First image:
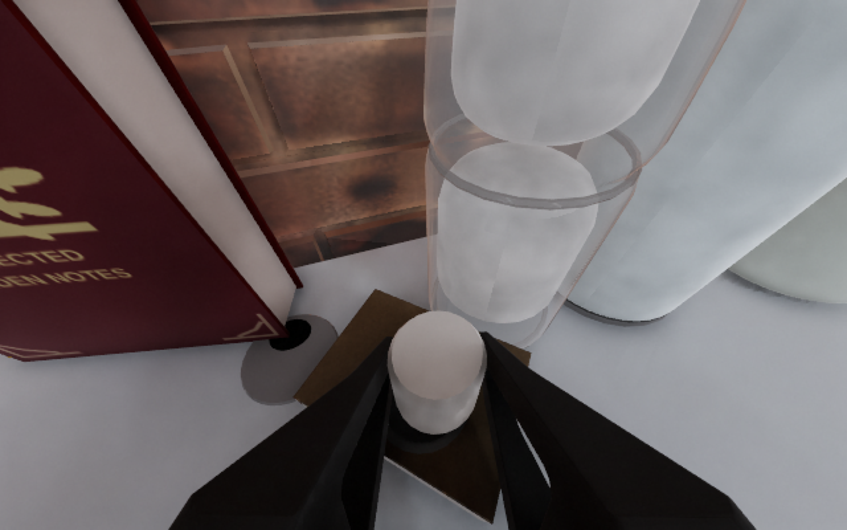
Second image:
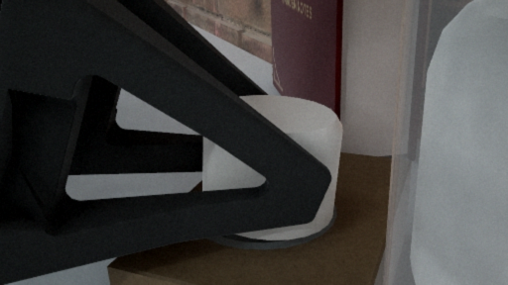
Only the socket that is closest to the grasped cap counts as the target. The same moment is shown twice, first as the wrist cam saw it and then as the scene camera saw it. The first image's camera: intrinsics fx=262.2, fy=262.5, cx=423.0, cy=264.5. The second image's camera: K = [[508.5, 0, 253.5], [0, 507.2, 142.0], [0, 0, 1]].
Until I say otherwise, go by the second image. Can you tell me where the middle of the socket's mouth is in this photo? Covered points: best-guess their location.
(261, 209)
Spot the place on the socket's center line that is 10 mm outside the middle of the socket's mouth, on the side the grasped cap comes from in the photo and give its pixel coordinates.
(259, 179)
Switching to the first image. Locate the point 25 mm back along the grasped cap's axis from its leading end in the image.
(436, 356)
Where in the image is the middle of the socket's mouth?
(423, 390)
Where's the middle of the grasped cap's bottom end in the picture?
(436, 383)
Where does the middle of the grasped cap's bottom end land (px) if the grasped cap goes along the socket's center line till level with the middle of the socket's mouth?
(435, 386)
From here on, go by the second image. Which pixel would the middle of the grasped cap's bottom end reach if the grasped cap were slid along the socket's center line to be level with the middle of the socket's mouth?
(267, 218)
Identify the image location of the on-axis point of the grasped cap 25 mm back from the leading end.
(270, 125)
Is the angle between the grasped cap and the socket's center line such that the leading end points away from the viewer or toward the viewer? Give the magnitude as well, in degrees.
Toward, 1 degree
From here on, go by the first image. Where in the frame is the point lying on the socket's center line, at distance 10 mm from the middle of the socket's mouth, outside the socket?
(422, 383)
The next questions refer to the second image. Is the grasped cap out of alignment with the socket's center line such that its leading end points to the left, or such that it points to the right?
Left
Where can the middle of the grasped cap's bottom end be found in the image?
(267, 206)
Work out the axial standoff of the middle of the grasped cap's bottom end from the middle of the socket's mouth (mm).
4.0 mm
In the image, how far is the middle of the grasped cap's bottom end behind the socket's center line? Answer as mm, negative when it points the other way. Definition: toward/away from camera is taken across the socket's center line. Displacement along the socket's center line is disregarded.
-5.5
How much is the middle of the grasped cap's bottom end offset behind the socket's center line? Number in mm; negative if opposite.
-5.5
